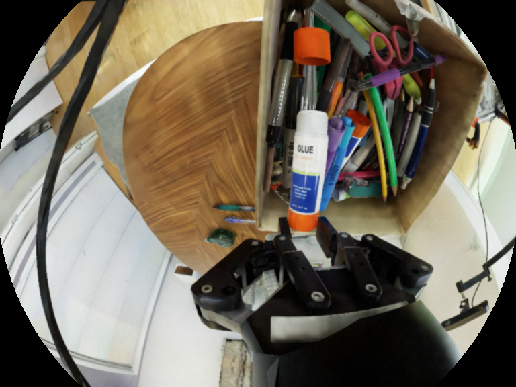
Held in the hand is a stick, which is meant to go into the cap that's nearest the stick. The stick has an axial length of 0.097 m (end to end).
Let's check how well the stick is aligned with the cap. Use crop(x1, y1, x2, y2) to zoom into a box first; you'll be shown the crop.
crop(150, 0, 380, 230)
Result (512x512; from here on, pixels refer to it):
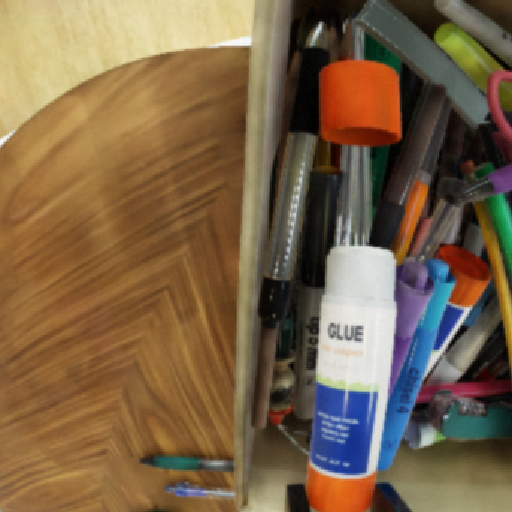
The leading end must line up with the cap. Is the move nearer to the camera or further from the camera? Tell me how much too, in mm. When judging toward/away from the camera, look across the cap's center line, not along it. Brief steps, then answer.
Leading end at (361, 249), cap at (360, 137)
Gap along the axis ≈ 40.8 mm
Pushed straight in, it lands at (360, 137)
Its miss has a component of 0.2 px further from the camera
Scale that way ≈ 0.74 px/mm
Offset = 0.2 / 0.74 = 0.3 mm
So: nearer, 0.3 mm
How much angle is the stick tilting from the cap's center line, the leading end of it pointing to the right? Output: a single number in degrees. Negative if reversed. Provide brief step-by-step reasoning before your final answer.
Leading end at (361, 249)
50 mm back along its center line: (354, 389)
If it were straight, that would be at (354, 384)
The difference has a component of 0.1 px to the right
At about 2.68 px/mm, that's 0.1 / 2.68 = 0.0 mm
Its back end leans asin(0.0 / 50) = 0° that way
So: 0
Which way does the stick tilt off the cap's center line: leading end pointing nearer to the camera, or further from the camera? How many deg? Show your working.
If it were straight, the stick would be seen about 90° from end-on
It's seen about 82° from end-on
Its back end leans 90 - 82 = 8° nearer to the camera, so its leading end points further from the camera
So: further, 8°
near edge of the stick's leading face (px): (361, 244)
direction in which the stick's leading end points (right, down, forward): [0.01, -0.95, -0.32]
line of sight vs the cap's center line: 74°
